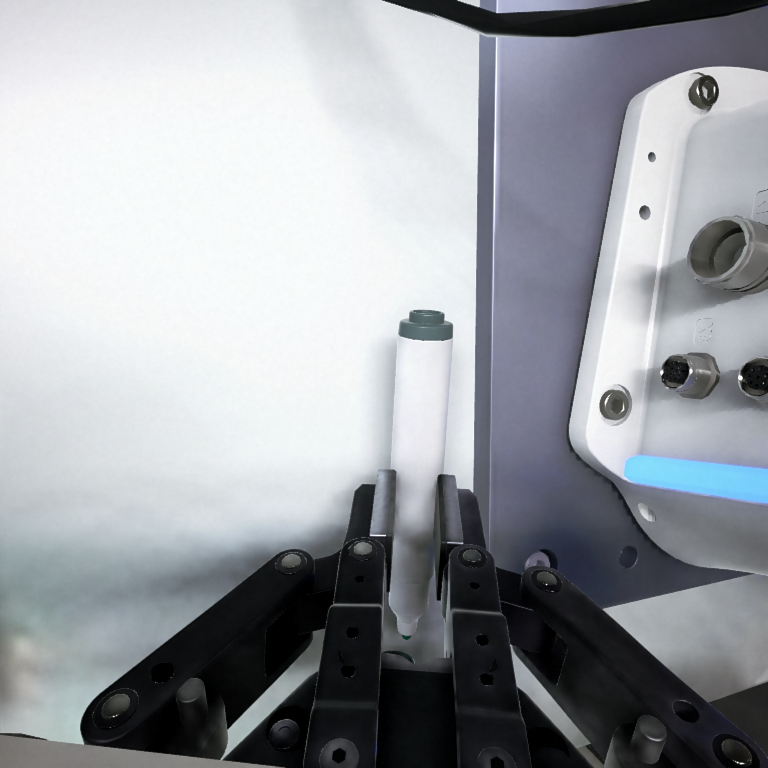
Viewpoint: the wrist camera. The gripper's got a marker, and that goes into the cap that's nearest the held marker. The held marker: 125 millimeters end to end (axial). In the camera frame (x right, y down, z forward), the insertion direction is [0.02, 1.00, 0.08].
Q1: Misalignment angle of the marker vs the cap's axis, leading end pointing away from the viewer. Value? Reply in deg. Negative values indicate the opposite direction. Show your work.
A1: If it were straight, the marker would be seen about 60° from end-on
It's seen about 49° from end-on
Its back end leans 60 - 49 = 11° toward the viewer, so its leading end points away from the viewer
=> +11
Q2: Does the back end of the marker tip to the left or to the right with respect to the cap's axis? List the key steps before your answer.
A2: Leading end at (406, 638)
50 mm back along its center line: (413, 521)
If it were straight, that would be at (403, 511)
The difference has a component of 9.4 px to the right
At about 2.72 px/mm, that's 9.4 / 2.72 = 3.5 mm
Its back end leans asin(3.5 / 50) = 4° that way, so its leading end points to the left
=> right
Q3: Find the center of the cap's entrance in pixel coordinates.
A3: (393, 662)
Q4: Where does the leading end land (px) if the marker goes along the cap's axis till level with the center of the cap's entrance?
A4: (406, 663)
